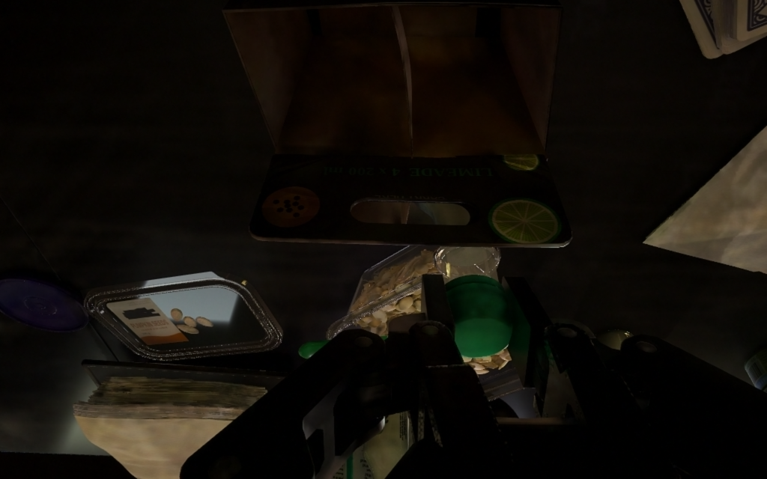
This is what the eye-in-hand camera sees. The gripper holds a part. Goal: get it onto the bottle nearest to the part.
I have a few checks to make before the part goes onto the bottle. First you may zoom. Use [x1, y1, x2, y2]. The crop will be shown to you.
[390, 250, 510, 370]
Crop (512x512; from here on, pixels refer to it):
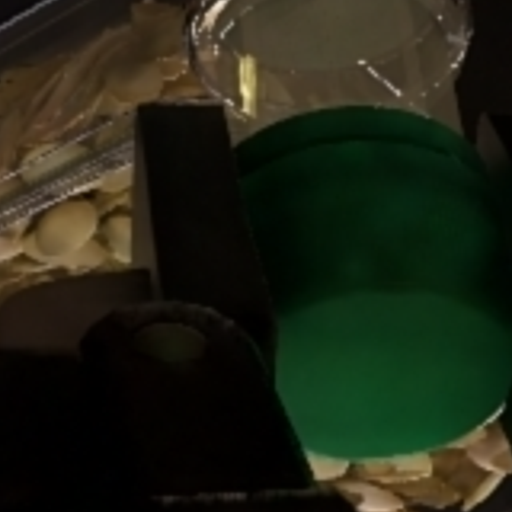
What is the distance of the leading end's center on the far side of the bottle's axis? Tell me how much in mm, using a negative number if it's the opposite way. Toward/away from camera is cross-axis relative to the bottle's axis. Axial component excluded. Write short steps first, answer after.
Leading end at (344, 204), bottle at (345, 175)
Gap along the axis ≈ 4.5 mm
Pushed straight on, it lands at (338, 162)
Its miss has a component of 13.0 px to the near side
Scale that way ≈ 7.0 px/mm
Offset = 13.0 / 7.0 = 1.9 mm
Answer: -1.9
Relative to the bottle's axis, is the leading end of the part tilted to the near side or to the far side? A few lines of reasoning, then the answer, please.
If it were straight, the part would be seen about 53° from end-on
It's seen about 50° from end-on
Its tail end leans 53 - 50 = 3° to the near side, so its leading end points to the far side
Answer: Far side
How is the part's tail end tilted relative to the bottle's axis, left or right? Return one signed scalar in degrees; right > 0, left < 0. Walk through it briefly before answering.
Leading end at (344, 204)
10 mm back along its center line: (358, 296)
If it were straight, that would be at (356, 301)
The difference has a component of 2.8 px right
At about 12.31 px/mm, that's 2.8 / 12.31 = 0.2 mm
Its tail end leans asin(0.2 / 10) = 1° that way, so its leading end points left
Answer: 1
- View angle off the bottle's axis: 53 degrees
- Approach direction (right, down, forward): [0.03, -0.72, 0.70]
